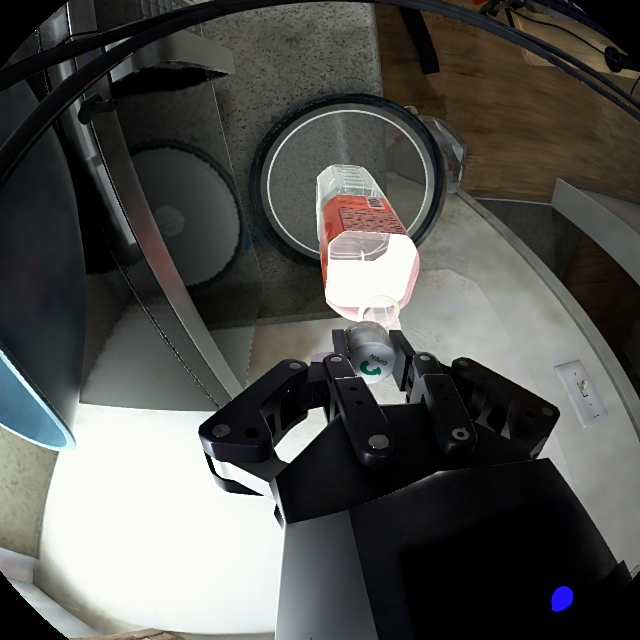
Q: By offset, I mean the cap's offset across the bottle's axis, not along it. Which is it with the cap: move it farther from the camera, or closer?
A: Move it farther from the camera, 15.2 mm.
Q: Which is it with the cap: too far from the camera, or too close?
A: Too close to the camera, 15.2 mm.
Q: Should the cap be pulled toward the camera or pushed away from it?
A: pushed
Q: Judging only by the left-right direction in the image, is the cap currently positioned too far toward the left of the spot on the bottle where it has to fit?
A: Yes
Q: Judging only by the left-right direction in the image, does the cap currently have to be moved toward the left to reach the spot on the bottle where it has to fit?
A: No
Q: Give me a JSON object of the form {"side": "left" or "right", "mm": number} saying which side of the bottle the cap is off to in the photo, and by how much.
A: {"side": "left", "mm": 14.6}
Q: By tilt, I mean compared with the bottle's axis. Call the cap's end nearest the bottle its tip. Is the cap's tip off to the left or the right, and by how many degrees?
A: The left, 3°
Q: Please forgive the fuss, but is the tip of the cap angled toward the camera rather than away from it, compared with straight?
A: No
